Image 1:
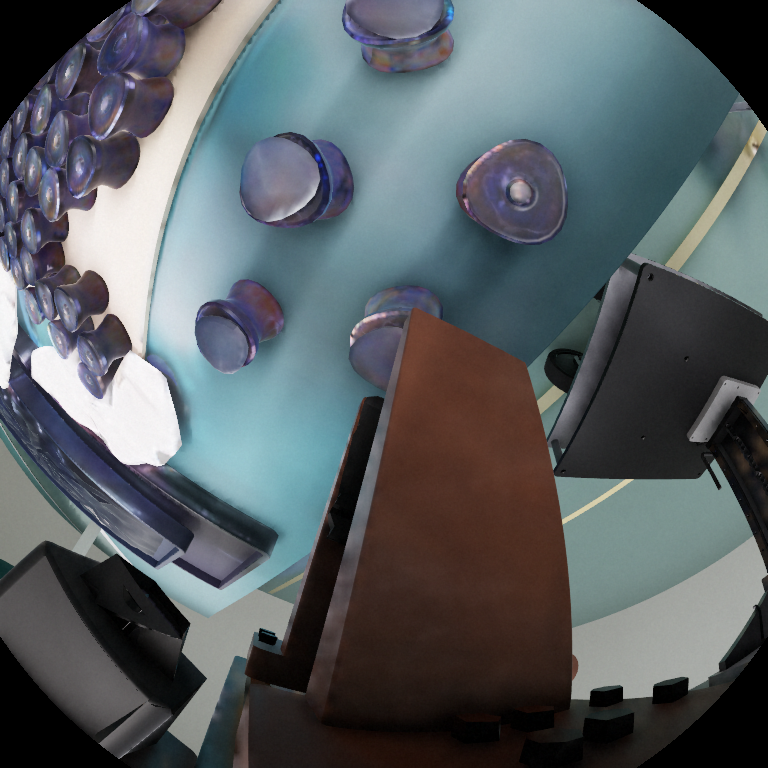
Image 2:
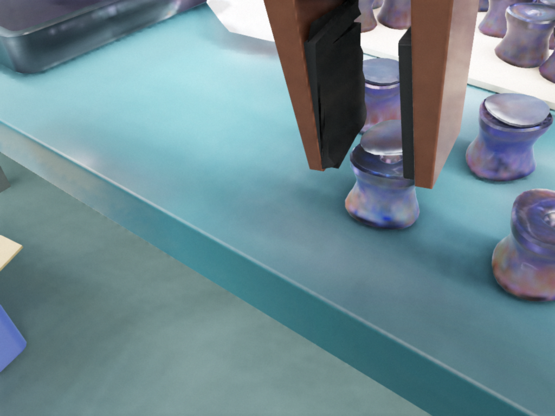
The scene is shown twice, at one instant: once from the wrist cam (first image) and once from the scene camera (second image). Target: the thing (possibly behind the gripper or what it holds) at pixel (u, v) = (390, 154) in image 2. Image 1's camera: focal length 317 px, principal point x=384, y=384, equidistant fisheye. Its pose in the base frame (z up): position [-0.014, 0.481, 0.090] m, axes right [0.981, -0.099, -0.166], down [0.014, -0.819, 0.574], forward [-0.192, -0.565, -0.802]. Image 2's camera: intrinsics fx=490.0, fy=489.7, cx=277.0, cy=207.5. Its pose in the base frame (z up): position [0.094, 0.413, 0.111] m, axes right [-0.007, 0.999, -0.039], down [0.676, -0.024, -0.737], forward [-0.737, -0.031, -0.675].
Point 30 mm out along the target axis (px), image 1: x=372, y=437
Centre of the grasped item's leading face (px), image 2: x=394, y=139
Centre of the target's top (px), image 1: x=395, y=352
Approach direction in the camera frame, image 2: [0.04, 0.74, 0.68]
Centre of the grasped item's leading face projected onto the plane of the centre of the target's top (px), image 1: x=395, y=349
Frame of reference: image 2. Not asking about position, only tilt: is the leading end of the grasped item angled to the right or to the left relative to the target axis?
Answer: Right
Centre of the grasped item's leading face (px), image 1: x=392, y=361
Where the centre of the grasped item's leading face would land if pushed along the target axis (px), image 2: x=392, y=154
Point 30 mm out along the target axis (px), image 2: x=403, y=60
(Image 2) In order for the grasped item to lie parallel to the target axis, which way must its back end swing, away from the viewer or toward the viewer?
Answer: Toward
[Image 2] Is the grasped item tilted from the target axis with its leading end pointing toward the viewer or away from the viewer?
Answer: Toward
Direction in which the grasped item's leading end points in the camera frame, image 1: [0.26, -0.66, 0.71]
